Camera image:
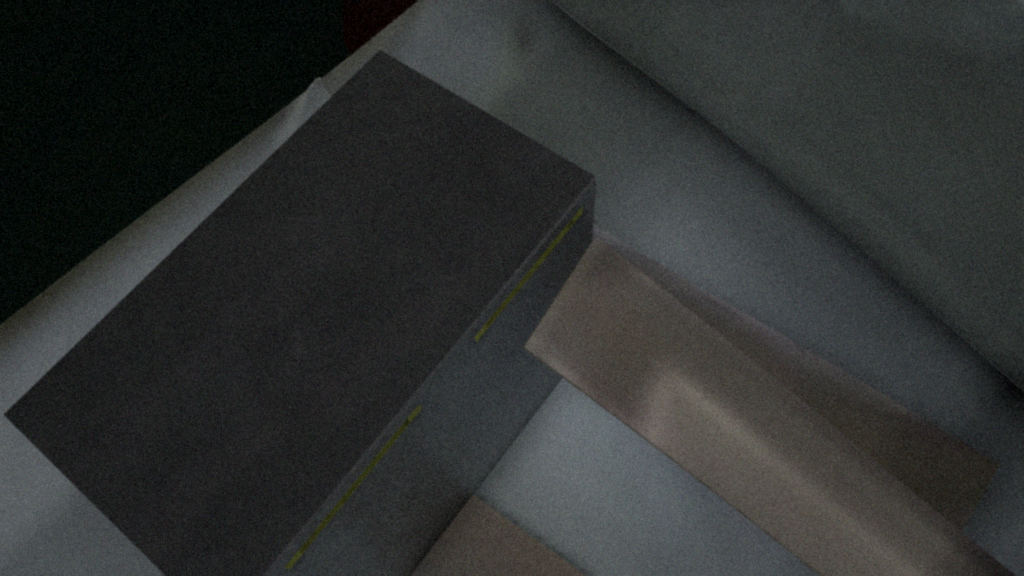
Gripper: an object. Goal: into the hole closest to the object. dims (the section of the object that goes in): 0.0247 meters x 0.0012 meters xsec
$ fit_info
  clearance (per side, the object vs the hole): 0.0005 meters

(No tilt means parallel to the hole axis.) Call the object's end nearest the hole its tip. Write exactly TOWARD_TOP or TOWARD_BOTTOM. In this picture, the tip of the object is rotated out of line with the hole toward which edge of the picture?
TOWARD_TOP
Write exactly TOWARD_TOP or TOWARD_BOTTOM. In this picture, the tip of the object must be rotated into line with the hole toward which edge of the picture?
TOWARD_BOTTOM
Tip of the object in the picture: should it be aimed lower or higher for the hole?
lower
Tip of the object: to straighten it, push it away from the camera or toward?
Away
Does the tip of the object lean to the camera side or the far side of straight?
It leans to the camera side, by 19°.
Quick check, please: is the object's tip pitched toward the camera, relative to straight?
Yes
